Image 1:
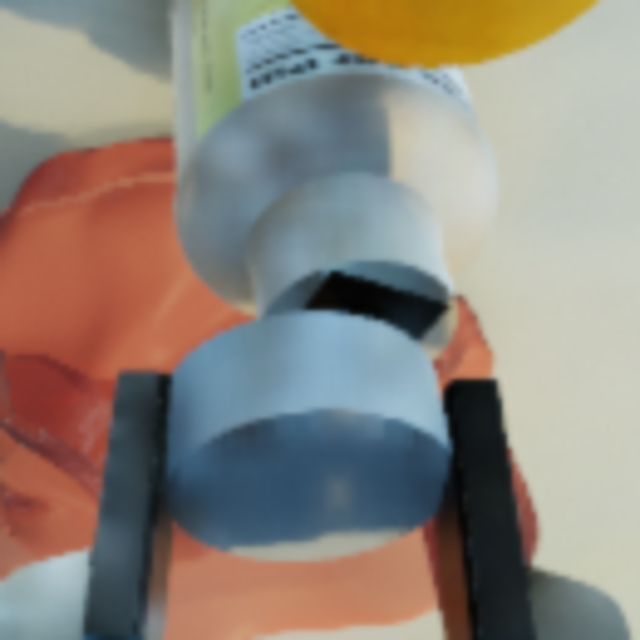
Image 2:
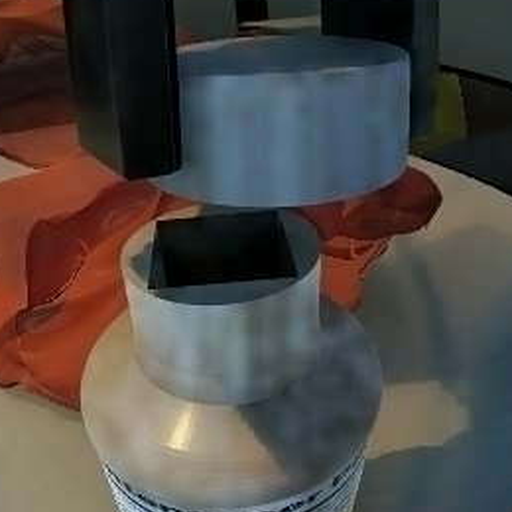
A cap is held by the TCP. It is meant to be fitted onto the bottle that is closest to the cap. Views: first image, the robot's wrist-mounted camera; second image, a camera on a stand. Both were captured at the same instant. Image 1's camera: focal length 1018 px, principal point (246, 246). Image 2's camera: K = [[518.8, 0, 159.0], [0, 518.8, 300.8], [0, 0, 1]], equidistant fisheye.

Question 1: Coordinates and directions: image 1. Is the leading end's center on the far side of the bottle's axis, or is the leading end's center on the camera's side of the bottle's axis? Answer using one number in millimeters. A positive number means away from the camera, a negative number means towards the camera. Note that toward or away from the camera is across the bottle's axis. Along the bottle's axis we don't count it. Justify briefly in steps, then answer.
Image 1: leading end at (300, 399), bottle at (358, 330)
Image 2: leading end at (274, 152), bottle at (219, 245)
Let g be the gap along the axis, d the offset away from image 1's camera, and s the offset to the right in image 1
s ≈ -10.2 mm
In image 1 it looks 8.3 mm out along the axis: 0.77 g + 0.63 d + 0.03 s = 8.3
In image 2 it looks 9.6 mm across the axis (right is positive): -0.57 d - 0.82 s = 9.6
Solving: g = 13.0 mm, d = -2.2 mm
=> -2.2
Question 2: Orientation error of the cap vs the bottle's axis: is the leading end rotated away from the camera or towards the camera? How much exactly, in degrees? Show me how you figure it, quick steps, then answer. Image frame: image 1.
Leading end at (300, 399)
10 mm back along its center line: (307, 458)
If it were straight, that would be at (307, 457)
The difference has a component of 0.9 px away from the camera
At about 4.02 px/mm, that's 0.9 / 4.02 = 0.2 mm
Its rear end leans asin(0.2 / 10) = 1° that way, so its leading end points towards the camera
=> Towards, 1°
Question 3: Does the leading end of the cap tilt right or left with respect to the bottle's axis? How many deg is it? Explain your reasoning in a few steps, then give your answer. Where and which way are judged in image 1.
Leading end at (300, 399)
10 mm back along its center line: (307, 458)
If it were straight, that would be at (307, 457)
The difference has a component of 0.7 px left
At about 7.23 px/mm, that's 0.7 / 7.23 = 0.1 mm
Its rear end leans asin(0.1 / 10) = 1° that way, so its leading end points right
=> Right, 1°
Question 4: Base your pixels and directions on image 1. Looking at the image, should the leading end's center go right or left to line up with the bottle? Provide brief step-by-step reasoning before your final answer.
Leading end at (300, 399), bottle at (358, 330)
Gap along the axis ≈ 12.8 mm
Pushed straight on, it lands at (291, 331)
Its miss has a component of 66.3 px left
Scale that way ≈ 6.49 px/mm
Offset = 66.3 / 6.49 = 10.2 mm
=> Right
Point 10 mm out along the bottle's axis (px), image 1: (368, 381)
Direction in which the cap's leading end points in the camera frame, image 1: [-0.06, -0.72, 0.69]
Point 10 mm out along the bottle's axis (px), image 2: (214, 185)
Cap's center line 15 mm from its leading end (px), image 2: (267, 53)
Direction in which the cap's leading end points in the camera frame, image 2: [0.14, 0.82, 0.56]
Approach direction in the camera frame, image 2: [0.14, 0.81, 0.58]
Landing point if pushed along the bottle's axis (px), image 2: (277, 227)
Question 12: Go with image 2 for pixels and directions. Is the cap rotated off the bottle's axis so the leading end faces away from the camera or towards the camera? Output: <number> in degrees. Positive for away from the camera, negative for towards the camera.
-1
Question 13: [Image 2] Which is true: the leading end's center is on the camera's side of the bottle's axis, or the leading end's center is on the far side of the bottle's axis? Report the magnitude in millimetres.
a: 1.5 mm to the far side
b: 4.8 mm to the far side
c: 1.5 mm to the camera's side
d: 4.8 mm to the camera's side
b
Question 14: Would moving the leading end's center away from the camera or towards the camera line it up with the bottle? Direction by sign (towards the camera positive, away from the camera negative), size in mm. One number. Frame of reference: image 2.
4.8
